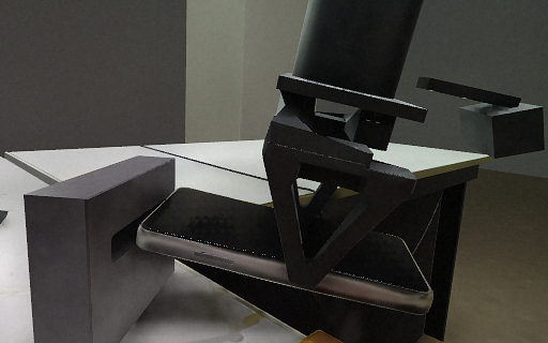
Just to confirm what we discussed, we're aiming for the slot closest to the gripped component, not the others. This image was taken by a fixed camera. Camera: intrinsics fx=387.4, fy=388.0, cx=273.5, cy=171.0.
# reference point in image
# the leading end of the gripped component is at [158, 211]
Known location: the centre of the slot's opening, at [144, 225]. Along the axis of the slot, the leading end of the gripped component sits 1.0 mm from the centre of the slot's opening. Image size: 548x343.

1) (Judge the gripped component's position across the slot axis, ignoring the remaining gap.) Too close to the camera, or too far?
Too far.
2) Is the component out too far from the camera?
Yes
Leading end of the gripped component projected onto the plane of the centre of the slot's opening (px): [156, 211]
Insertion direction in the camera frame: [-1.00, -0.07, 0.07]
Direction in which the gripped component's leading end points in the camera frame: [-0.97, -0.22, 0.01]
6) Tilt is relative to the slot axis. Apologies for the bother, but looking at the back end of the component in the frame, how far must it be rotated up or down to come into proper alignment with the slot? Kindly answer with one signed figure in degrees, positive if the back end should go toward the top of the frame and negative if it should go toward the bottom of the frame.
+9°
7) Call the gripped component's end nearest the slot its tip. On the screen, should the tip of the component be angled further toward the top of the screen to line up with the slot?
No
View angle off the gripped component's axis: 74 degrees
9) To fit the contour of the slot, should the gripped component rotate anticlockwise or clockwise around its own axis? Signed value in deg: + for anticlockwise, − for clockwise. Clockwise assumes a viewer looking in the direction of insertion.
-5
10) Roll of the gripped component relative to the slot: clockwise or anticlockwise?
Anticlockwise
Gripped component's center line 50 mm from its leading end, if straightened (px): [237, 217]
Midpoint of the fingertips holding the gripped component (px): [299, 249]
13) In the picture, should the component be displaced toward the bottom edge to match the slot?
Yes
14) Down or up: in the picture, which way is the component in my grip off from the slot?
up
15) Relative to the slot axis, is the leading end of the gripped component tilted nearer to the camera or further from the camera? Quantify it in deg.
Nearer, 4 degrees
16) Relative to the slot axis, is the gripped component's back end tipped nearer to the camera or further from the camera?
Further
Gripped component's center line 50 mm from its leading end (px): [236, 230]
